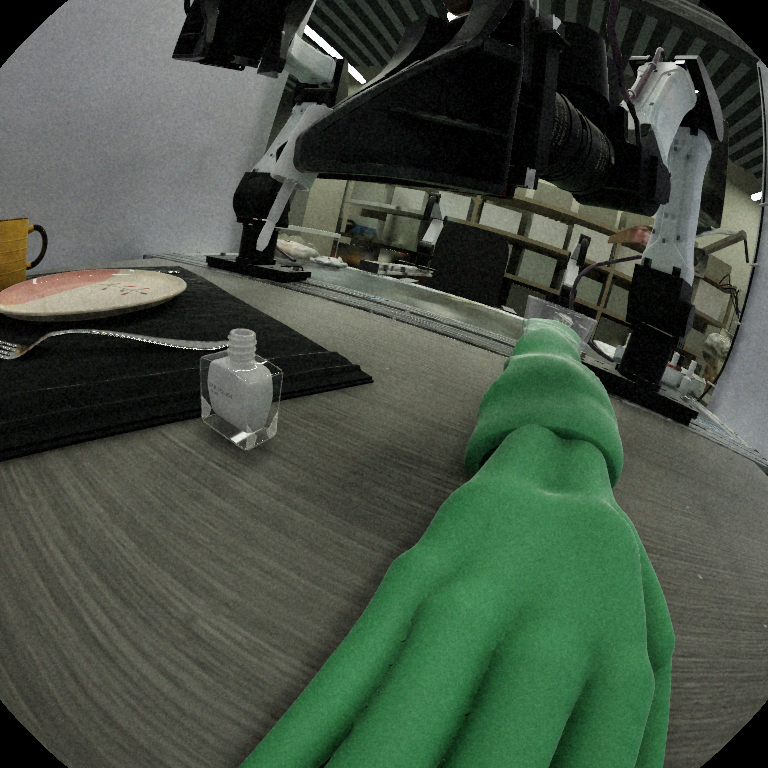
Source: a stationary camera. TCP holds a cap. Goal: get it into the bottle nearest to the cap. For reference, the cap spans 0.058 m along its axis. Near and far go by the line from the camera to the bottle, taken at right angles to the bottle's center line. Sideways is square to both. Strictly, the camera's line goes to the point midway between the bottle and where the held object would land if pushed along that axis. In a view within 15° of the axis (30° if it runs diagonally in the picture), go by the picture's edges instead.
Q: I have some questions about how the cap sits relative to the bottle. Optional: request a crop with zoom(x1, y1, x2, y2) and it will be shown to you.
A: zoom(130, 120, 360, 350)
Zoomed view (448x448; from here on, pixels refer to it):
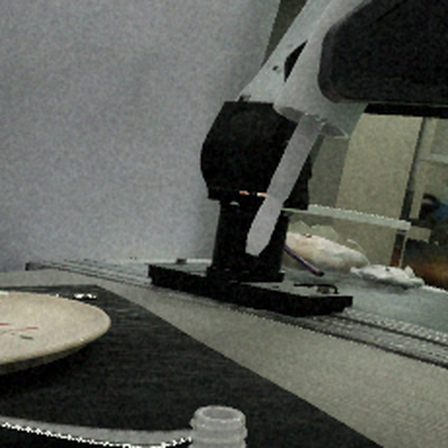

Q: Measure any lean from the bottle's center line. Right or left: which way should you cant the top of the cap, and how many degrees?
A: Left, 13.6 degrees

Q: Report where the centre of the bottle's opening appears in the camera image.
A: (219, 413)

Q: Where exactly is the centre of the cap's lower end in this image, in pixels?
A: (251, 254)

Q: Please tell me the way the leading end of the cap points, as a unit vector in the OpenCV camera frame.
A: [-0.42, 0.87, 0.25]

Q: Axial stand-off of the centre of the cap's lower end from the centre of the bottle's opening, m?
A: 0.0321 m

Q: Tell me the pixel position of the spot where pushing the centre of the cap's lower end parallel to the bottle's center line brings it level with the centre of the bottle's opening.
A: (230, 416)
